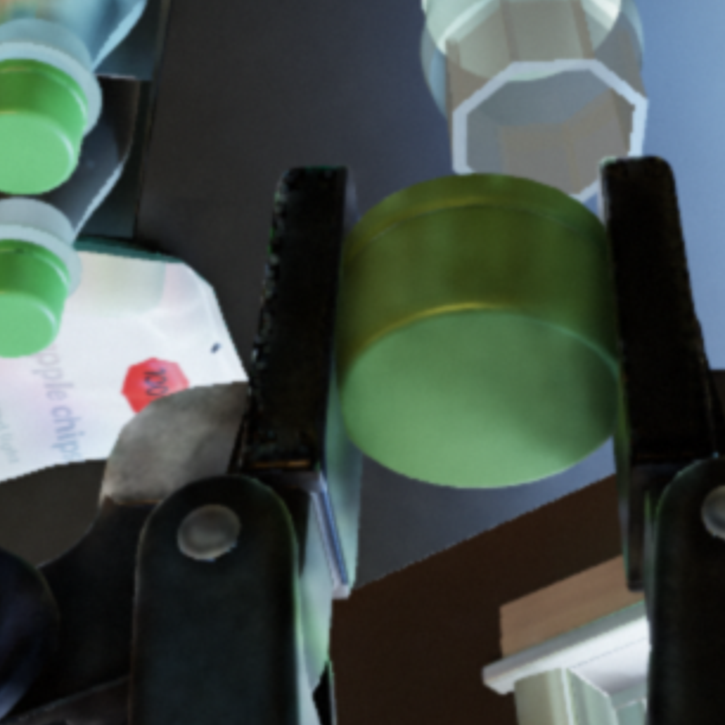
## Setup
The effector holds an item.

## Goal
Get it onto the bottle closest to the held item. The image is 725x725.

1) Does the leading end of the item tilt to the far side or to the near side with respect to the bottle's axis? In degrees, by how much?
Far side, 1°
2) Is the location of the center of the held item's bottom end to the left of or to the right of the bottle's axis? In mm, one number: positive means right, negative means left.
-9
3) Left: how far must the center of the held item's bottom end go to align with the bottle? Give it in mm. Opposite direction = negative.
-9
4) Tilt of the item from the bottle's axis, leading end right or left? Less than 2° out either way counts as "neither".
Right
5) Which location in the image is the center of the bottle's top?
(549, 136)
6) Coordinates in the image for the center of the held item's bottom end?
(478, 274)
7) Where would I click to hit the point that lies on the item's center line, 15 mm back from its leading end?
(480, 396)
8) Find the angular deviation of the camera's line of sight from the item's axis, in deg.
47°
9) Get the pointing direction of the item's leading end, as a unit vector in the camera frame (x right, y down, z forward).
[-0.01, -0.68, 0.73]
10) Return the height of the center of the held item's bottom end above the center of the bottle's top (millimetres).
19 mm
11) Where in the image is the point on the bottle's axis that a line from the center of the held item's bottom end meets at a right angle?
(574, 266)
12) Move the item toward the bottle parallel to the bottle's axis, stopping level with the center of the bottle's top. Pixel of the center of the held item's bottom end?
(462, 143)
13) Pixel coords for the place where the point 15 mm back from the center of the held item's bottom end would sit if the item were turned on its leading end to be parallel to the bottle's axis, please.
(494, 396)
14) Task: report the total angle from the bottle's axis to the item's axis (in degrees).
5°
